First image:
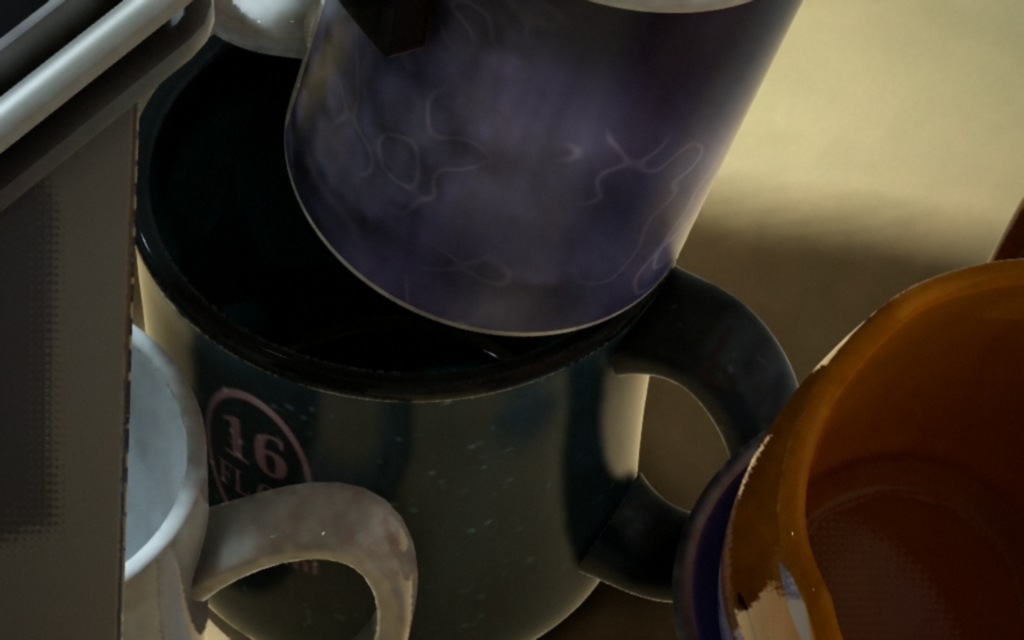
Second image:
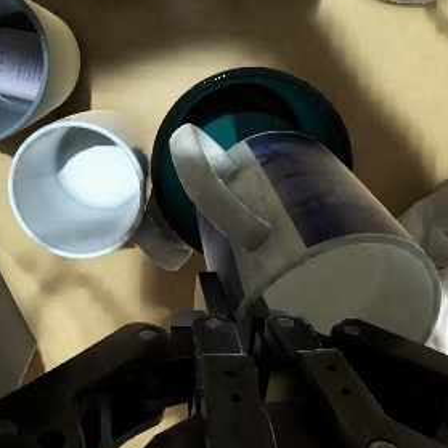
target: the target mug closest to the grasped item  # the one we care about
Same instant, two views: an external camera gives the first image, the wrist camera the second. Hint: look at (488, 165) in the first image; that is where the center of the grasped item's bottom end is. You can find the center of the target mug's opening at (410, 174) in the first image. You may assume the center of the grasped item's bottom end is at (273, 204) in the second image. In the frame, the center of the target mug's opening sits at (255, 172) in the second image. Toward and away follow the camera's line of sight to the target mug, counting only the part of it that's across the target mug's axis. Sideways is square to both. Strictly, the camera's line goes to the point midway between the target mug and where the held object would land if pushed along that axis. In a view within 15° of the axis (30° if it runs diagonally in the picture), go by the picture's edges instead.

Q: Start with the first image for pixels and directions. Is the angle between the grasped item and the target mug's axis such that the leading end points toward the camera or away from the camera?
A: Away

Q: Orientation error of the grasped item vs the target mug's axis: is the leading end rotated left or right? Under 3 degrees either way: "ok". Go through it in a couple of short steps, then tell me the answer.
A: Leading end at (488, 165)
30 mm back along its center line: (528, 61)
If it were straight, that would be at (495, 45)
The difference has a component of 33.8 px right
At about 5.78 px/mm, that's 33.8 / 5.78 = 5.8 mm
Its back end leans asin(5.8 / 30) = 11° that way, so its leading end points left
=> Left

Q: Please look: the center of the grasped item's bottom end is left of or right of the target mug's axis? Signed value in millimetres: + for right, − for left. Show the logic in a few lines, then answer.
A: Leading end at (488, 165), target mug at (410, 174)
Gap along the axis ≈ 10.2 mm
Pushed straight in, it lands at (486, 204)
Its miss has a component of 76.6 px right
Scale that way ≈ 5.52 px/mm
Offset = 76.6 / 5.52 = 13.9 mm
=> 13.9

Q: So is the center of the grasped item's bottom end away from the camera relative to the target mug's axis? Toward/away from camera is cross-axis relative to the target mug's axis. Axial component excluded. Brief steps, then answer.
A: The first image: leading end at (488, 165), target mug at (410, 174)
The second image: leading end at (273, 204), target mug at (255, 172)
Let g be the gap along the axis, d the offset away from the first image's camera, and s the offset to the right in the first image
s ≈ 13.9 mm
In the first image it looks 2.1 mm out along the axis: 0.69 g + 0.72 d - 0.01 s = 2.1
In the second image it looks 0.4 mm across the axis (right is positive): 0.89 d + 0.46 s = 0.4
Solving: g = 10.3 mm, d = -6.7 mm
=> No
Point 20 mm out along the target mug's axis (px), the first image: (413, 96)
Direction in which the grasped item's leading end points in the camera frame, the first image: [-0.24, 0.57, 0.78]
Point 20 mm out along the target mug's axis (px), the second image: (260, 183)
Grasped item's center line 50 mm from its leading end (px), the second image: (304, 263)
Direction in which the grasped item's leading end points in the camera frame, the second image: [0.03, -0.51, 0.86]
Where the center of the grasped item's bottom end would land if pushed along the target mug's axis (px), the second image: (269, 198)

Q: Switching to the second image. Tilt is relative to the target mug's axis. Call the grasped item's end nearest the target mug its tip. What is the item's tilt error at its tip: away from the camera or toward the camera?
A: The tip is off by 12° toward the camera.
